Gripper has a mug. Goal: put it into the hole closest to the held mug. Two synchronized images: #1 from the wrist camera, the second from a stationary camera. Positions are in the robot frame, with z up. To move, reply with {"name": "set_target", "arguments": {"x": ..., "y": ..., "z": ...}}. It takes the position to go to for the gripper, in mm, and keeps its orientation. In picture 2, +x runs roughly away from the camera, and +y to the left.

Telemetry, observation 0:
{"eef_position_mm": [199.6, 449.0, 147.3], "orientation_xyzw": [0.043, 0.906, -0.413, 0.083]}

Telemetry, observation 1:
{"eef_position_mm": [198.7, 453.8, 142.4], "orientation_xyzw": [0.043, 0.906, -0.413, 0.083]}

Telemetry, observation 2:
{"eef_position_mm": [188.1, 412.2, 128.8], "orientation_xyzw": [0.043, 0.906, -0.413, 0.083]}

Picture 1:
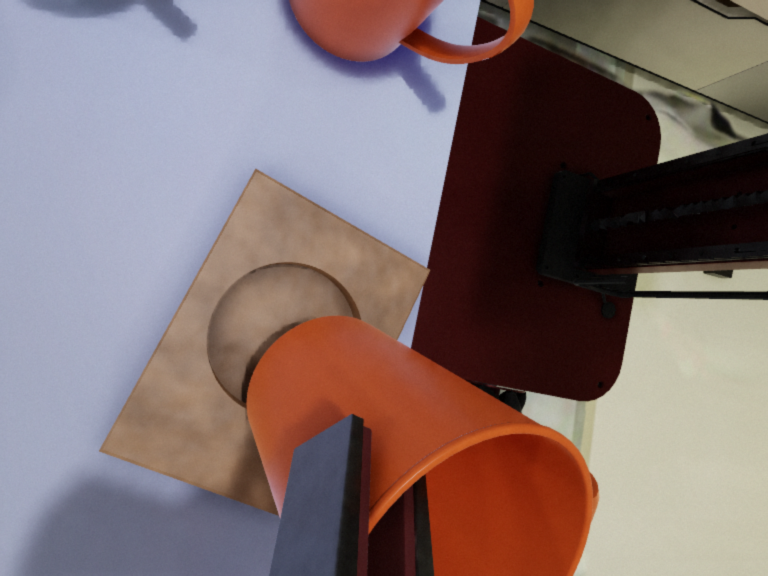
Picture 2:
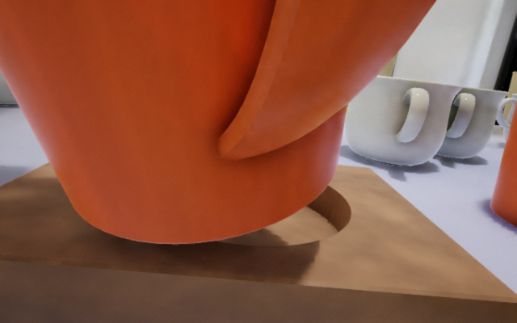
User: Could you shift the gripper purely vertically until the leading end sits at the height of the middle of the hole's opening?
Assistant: {"name": "set_target", "arguments": {"x": 188.1, "y": 412.2, "z": 110.7}}
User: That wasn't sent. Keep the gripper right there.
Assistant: {"name": "set_target", "arguments": {"x": 188.1, "y": 412.2, "z": 128.8}}
